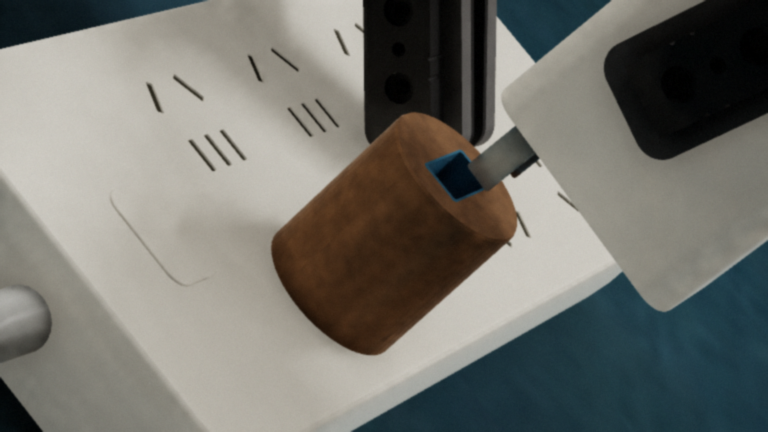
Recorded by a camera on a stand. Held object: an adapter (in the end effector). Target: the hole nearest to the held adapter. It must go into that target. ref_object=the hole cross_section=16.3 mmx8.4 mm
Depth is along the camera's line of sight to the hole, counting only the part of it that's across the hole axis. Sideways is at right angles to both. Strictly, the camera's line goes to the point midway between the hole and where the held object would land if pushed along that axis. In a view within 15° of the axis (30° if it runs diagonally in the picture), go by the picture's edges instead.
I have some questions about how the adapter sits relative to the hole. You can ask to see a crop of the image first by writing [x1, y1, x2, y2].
[360, 0, 600, 240]
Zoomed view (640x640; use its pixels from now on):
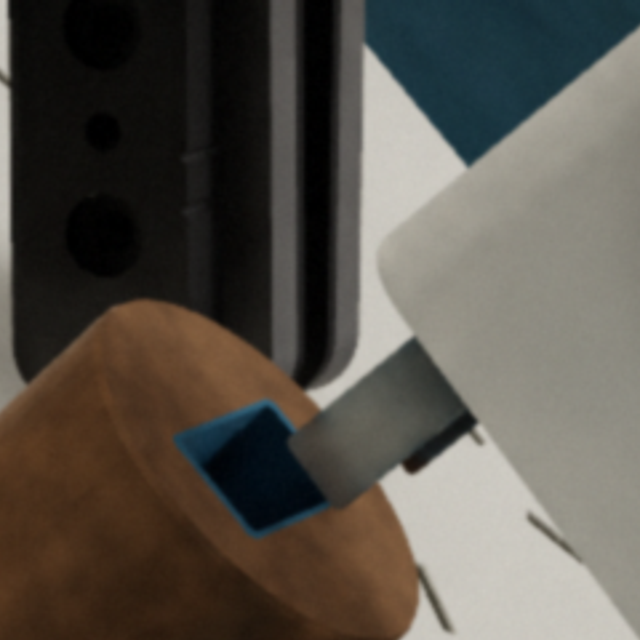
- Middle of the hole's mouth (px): [262, 467]
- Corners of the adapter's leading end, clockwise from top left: [281, 442], [363, 403], [416, 475], [334, 515]
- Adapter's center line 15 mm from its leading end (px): [500, 336]
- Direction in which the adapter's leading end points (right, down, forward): [-0.68, 0.56, 0.47]
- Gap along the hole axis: 5 mm
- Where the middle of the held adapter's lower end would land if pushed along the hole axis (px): [305, 499]
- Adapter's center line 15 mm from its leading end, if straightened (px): [496, 324]

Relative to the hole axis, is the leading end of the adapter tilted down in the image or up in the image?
Up

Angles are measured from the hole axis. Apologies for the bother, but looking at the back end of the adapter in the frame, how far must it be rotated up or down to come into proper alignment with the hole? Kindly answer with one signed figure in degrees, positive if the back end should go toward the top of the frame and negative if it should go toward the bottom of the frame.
+3.0°

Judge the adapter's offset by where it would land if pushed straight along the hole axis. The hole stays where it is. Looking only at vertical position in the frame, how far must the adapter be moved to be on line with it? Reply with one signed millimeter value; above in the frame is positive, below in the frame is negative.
+4 mm

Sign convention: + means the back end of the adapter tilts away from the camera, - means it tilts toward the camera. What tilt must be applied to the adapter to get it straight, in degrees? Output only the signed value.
+3.3

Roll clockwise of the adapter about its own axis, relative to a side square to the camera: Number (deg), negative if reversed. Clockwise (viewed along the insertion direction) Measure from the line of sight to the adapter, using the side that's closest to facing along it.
6.0

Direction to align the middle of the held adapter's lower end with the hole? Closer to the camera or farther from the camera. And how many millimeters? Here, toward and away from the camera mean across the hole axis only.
2 mm closer

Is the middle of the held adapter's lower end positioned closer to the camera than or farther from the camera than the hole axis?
Farther
